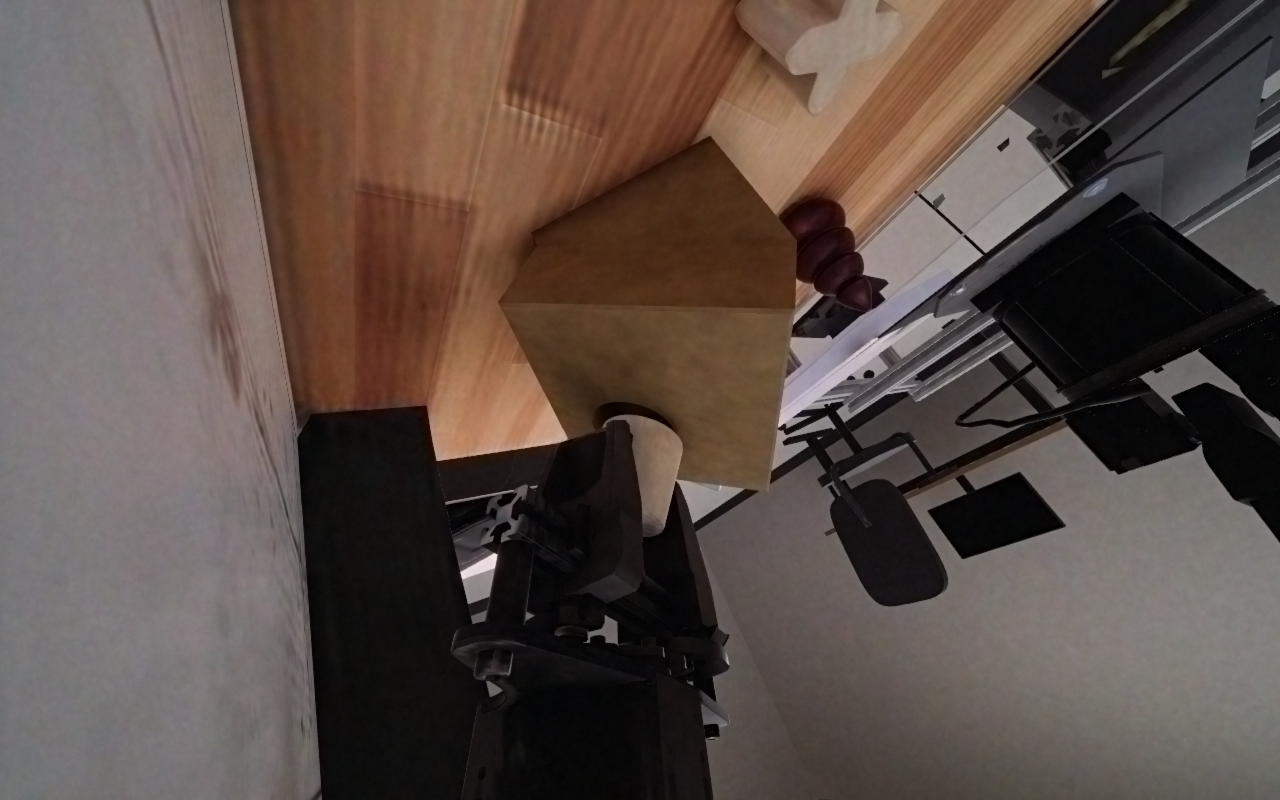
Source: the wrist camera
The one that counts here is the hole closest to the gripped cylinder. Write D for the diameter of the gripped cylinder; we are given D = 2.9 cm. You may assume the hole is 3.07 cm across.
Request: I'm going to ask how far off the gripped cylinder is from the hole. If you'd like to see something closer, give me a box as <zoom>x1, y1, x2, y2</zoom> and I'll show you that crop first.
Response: <zoom>550, 330, 750, 530</zoom>
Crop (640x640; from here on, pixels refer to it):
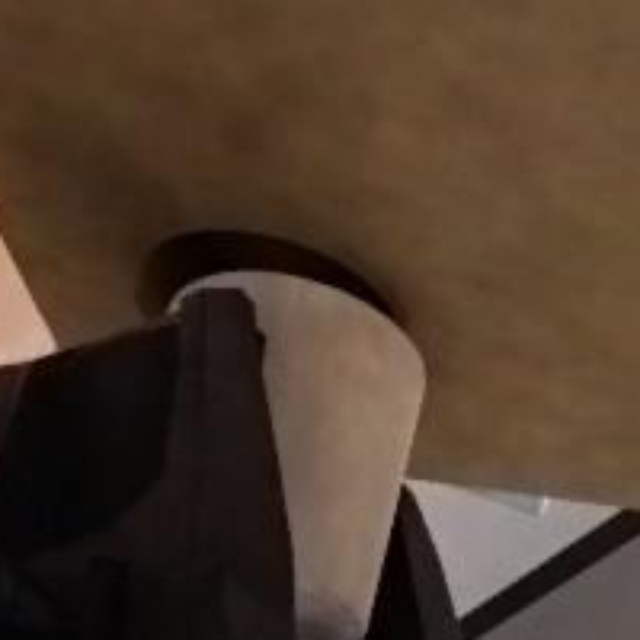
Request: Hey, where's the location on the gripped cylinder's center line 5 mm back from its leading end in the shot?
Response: (284, 384)
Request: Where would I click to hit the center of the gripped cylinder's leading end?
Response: (296, 345)
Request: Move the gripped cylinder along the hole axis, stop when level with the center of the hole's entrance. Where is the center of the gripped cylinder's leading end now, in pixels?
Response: (304, 319)
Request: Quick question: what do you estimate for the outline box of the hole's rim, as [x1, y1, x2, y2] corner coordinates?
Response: [132, 230, 398, 392]
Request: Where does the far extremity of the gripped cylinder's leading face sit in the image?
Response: (278, 404)
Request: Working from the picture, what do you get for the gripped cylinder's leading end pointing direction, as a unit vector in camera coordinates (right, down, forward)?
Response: [0.26, -0.78, 0.57]
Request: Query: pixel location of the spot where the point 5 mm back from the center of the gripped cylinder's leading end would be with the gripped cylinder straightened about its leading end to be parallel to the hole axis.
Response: (285, 384)
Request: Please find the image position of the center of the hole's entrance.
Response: (264, 317)
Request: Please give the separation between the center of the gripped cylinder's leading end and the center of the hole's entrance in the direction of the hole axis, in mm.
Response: 4
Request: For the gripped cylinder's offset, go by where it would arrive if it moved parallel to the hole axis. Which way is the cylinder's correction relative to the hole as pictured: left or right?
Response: Left
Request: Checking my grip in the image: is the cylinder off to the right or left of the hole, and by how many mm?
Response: Right, 4 mm
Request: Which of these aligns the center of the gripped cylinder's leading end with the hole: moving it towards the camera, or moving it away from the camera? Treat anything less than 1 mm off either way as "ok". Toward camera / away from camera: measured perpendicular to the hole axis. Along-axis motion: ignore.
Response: away
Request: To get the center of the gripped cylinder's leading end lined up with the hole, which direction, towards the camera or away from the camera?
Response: away
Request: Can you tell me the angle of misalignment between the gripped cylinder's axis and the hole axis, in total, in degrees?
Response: 2
